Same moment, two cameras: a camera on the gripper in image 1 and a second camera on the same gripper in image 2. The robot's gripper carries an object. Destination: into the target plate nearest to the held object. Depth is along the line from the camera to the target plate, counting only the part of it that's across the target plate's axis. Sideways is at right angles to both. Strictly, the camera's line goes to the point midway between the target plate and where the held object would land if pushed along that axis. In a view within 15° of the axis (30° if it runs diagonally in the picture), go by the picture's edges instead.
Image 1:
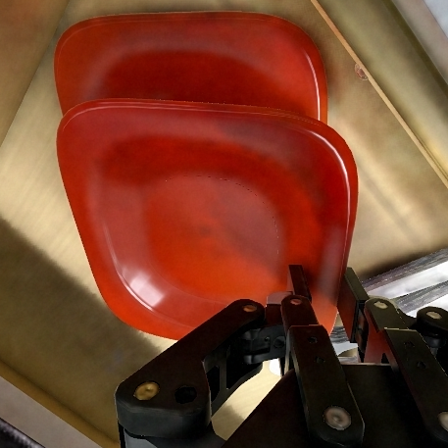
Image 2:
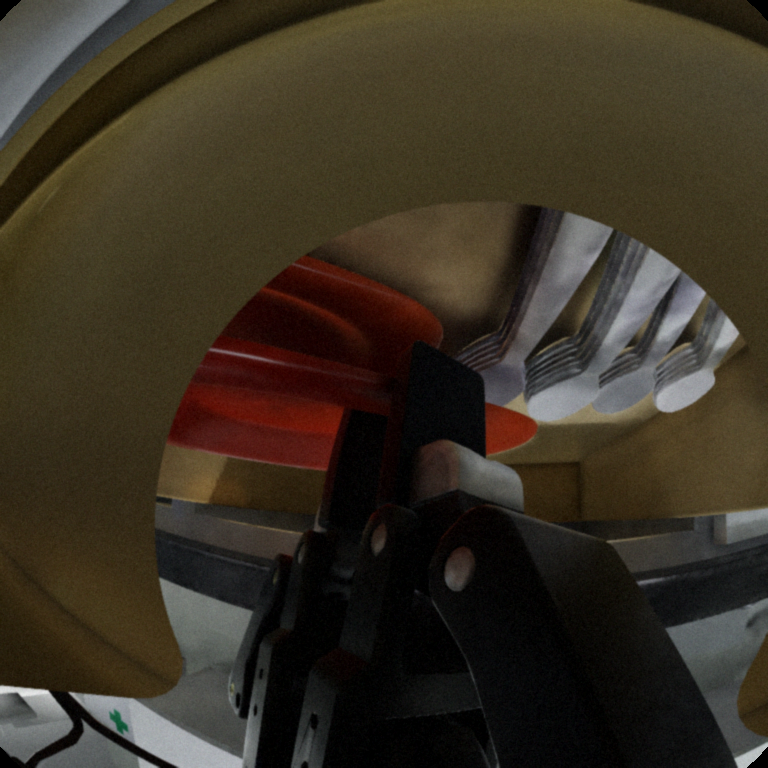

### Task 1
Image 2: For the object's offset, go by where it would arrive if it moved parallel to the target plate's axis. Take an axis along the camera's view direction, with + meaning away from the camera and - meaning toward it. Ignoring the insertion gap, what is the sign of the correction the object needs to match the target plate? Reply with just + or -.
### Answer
+
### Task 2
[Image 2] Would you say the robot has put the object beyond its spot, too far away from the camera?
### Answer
No
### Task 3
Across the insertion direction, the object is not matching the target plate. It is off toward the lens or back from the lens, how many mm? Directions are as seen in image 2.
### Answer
Toward the lens, 16.7 mm.
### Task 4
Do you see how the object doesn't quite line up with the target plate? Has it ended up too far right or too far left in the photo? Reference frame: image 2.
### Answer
It's ended up too far right.
